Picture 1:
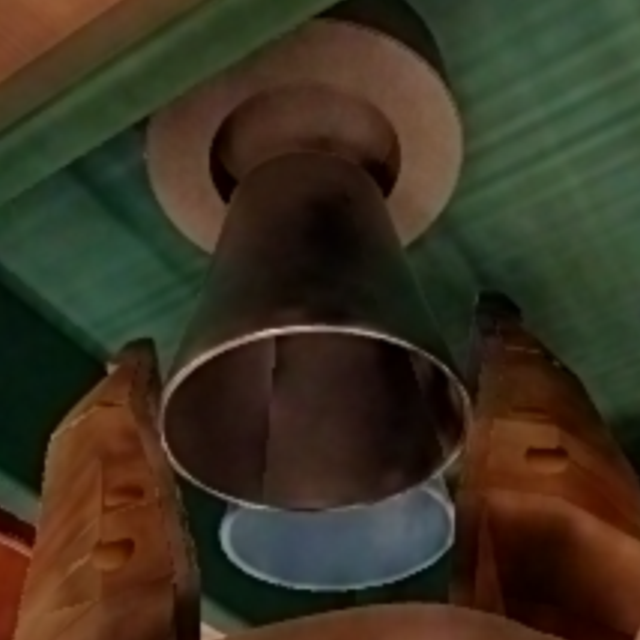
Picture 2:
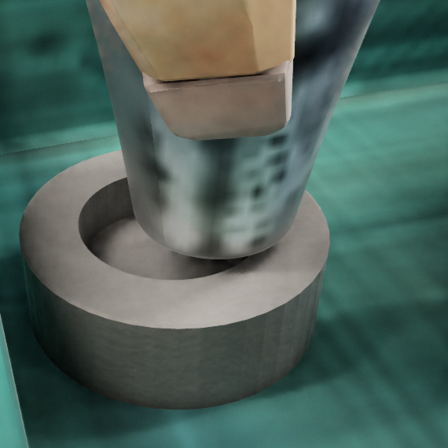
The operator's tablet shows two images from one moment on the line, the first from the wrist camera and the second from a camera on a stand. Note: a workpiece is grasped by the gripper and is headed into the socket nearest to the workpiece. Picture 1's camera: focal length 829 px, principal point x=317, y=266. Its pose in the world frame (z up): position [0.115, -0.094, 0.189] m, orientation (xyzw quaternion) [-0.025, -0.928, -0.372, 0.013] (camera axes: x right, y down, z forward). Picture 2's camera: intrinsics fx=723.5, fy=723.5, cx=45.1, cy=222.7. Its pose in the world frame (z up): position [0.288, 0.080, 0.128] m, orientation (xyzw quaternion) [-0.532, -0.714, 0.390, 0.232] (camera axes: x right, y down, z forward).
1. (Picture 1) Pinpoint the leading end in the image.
x=306, y=209
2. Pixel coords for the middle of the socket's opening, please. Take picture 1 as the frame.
x=305, y=165
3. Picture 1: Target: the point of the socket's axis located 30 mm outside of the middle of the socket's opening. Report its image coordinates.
x=309, y=235
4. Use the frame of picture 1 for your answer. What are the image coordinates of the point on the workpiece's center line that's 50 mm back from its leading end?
x=311, y=340
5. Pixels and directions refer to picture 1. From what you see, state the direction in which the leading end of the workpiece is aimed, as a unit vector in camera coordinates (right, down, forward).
[-0.03, -0.69, 0.72]
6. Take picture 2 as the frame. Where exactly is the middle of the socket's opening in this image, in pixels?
x=169, y=220
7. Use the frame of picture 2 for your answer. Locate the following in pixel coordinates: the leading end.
x=212, y=213
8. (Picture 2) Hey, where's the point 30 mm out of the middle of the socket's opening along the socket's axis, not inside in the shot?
x=171, y=131
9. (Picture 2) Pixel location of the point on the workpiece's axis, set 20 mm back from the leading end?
x=216, y=153
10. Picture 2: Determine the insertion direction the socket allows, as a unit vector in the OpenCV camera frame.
[0.08, 0.81, 0.59]
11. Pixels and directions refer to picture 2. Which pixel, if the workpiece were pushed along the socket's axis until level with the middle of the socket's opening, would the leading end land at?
x=211, y=226
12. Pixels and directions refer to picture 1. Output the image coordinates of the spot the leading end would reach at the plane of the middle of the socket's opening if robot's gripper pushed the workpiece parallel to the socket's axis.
x=306, y=199
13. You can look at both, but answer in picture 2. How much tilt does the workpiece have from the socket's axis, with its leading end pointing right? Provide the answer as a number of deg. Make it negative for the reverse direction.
0
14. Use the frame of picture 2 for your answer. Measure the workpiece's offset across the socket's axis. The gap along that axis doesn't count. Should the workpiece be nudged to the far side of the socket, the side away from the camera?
Yes
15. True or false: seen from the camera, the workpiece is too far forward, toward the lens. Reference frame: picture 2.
True
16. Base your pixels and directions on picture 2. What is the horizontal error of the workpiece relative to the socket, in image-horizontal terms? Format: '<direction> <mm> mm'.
right 12.2 mm
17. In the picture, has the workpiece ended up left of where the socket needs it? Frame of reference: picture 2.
No
